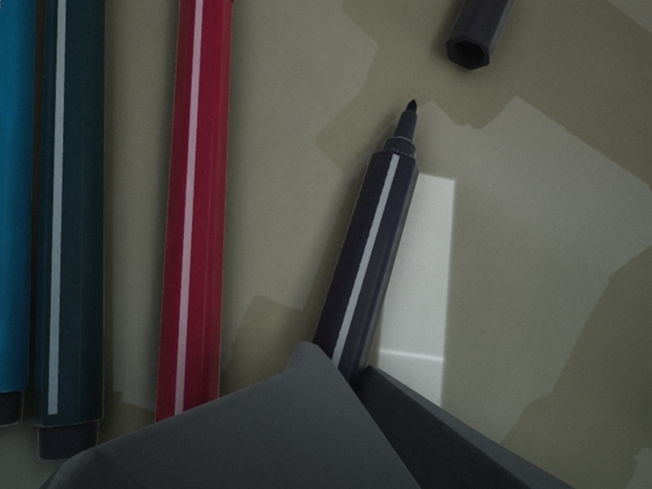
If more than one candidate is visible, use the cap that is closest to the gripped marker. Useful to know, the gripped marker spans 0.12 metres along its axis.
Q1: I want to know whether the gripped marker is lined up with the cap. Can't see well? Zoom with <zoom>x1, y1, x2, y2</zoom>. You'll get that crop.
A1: <zoom>250, 0, 570, 320</zoom>
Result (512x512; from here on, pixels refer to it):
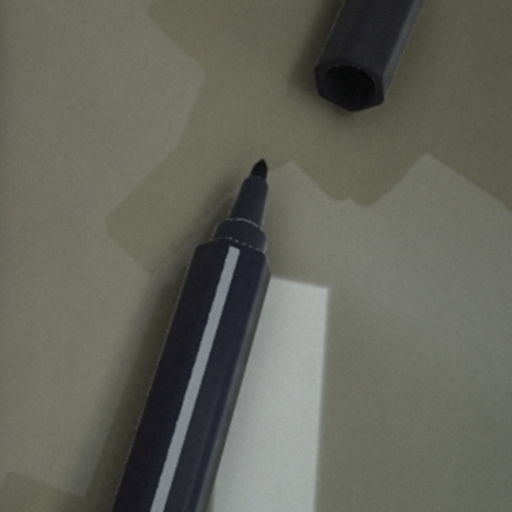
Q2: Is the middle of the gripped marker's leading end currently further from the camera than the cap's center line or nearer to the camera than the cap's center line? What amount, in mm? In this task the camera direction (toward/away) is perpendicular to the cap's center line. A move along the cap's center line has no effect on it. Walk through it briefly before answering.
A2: Leading end at (263, 159), cap at (348, 86)
Gap along the axis ≈ 18.4 mm
Pushed straight in, it lands at (306, 61)
Its miss has a component of 8.0 px nearer to the camera
Scale that way ≈ 4.74 px/mm
Offset = 8.0 / 4.74 = 1.7 mm
Answer: nearer, 1.7 mm
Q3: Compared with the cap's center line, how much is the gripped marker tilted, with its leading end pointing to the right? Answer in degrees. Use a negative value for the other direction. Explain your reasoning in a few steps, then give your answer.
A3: Leading end at (263, 159)
30 mm back along its center line: (209, 340)
If it were straight, that would be at (183, 339)
The difference has a component of 25.1 px to the right
At about 7.68 px/mm, that's 25.1 / 7.68 = 3.3 mm
Its tail end leans asin(3.3 / 30) = 6° that way, so its leading end points to the left
Answer: -6
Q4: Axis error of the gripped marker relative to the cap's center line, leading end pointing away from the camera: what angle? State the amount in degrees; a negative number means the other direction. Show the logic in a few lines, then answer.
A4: If it were straight, the gripped marker would be seen about 56° from end-on
It's seen about 51° from end-on
Its tail end leans 56 - 51 = 5° nearer to the camera, so its leading end points further from the camera
Answer: +5
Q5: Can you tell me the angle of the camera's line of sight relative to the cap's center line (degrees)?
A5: 50°
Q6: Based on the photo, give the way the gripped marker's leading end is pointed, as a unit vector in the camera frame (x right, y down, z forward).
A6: [0.29, -0.88, 0.38]
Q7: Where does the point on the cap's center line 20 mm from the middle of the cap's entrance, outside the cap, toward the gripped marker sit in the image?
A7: (303, 193)
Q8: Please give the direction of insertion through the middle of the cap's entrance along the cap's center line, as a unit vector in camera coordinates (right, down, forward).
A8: [0.40, -0.87, 0.29]
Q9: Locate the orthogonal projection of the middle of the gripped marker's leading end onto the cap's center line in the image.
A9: (307, 184)
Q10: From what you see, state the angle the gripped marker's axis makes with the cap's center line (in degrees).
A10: 8°
